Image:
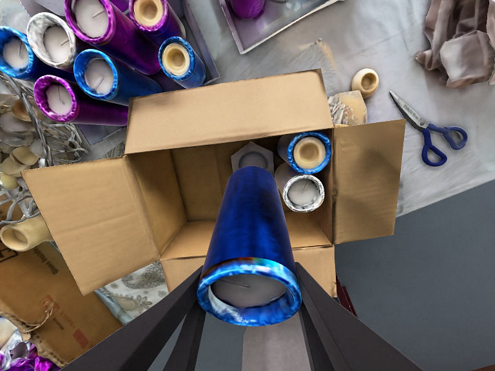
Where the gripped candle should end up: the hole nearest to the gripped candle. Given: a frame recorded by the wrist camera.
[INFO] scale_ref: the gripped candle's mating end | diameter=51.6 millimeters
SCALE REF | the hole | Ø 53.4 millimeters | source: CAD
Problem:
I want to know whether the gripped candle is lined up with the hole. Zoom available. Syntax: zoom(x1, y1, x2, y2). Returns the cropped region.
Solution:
zoom(110, 91, 390, 371)
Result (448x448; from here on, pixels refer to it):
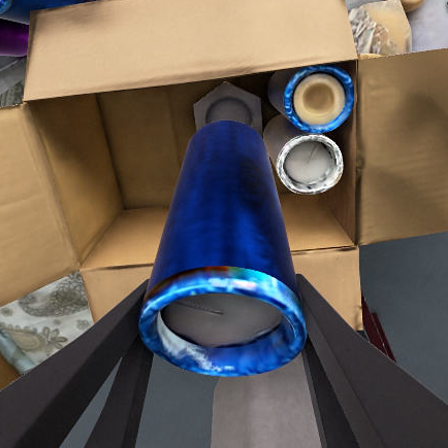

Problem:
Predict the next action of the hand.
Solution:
Tilt the gripped candle's rear end 13 deg toward the top of the picture, pivoting on its leading end. Move the gripped candle 0.9 mm toward the bottom of the picture. Then push it straight in.

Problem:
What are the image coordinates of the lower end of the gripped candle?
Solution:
(226, 156)

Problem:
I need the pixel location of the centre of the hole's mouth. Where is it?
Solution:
(228, 121)

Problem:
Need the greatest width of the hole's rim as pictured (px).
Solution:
49

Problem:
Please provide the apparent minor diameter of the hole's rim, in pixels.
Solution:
48

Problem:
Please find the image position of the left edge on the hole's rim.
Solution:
(203, 120)

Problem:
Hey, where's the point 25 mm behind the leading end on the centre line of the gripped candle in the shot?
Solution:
(226, 178)

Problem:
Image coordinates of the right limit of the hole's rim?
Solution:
(253, 121)

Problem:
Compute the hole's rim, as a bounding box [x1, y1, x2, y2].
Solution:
[204, 96, 252, 144]

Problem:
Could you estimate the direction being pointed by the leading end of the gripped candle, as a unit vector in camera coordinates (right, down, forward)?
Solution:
[0.03, -0.49, 0.87]

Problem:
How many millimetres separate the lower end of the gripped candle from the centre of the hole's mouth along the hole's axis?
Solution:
Can't tell exactly when looking along the axis: probably 113 to 145 mm. A side view would help.

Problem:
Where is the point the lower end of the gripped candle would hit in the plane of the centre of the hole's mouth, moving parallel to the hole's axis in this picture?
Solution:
(228, 120)

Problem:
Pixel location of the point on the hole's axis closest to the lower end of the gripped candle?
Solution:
(226, 157)
